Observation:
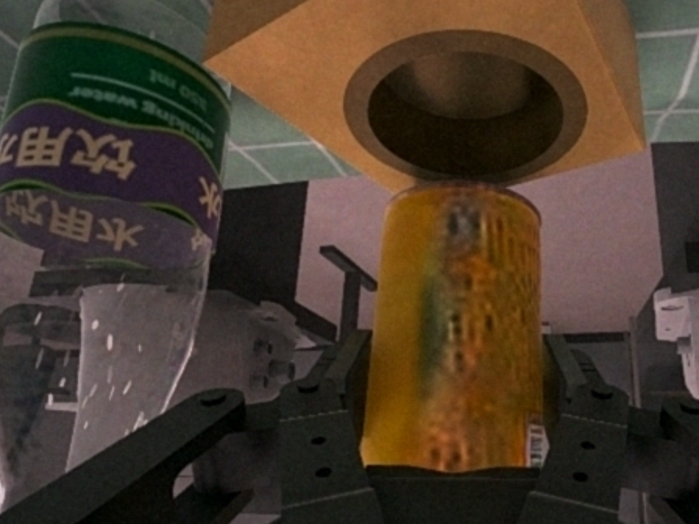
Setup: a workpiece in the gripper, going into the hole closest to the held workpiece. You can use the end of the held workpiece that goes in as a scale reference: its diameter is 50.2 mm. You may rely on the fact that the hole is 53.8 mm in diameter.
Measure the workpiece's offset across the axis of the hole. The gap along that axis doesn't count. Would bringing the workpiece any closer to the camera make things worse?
No
